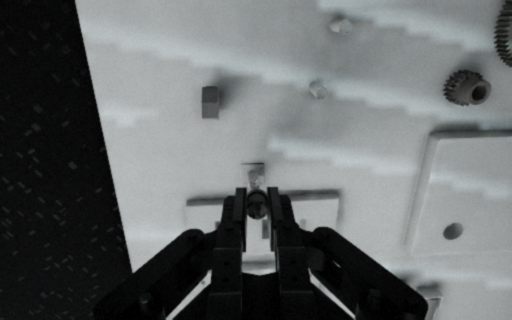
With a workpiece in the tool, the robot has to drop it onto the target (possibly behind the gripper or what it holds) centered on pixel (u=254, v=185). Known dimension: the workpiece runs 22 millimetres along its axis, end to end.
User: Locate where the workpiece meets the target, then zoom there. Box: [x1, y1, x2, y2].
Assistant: [210, 160, 310, 260]
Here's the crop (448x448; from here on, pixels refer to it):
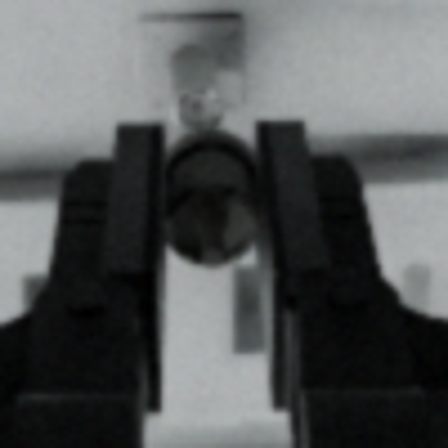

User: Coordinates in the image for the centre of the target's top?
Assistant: [198, 112]

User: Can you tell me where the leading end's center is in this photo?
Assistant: [210, 171]

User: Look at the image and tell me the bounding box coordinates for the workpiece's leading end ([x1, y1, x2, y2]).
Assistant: [160, 127, 259, 213]

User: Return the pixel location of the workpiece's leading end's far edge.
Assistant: [216, 212]

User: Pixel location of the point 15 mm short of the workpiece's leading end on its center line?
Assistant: [211, 227]

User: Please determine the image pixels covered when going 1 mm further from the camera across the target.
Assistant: 5.6

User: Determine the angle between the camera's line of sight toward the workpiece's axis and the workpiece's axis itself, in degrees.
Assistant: 31.6

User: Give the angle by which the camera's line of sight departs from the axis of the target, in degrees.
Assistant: 29.4

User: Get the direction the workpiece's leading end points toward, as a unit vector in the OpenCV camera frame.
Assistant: [-0.01, -0.42, 0.91]

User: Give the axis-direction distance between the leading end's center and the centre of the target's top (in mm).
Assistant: 12.6

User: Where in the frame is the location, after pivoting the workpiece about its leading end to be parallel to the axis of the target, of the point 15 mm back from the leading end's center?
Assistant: [219, 227]

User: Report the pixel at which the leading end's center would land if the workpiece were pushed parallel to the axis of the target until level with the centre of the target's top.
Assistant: [203, 129]

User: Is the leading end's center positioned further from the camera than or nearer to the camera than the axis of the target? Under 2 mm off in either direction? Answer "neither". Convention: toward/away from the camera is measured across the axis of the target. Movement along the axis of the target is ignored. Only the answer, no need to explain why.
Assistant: Further
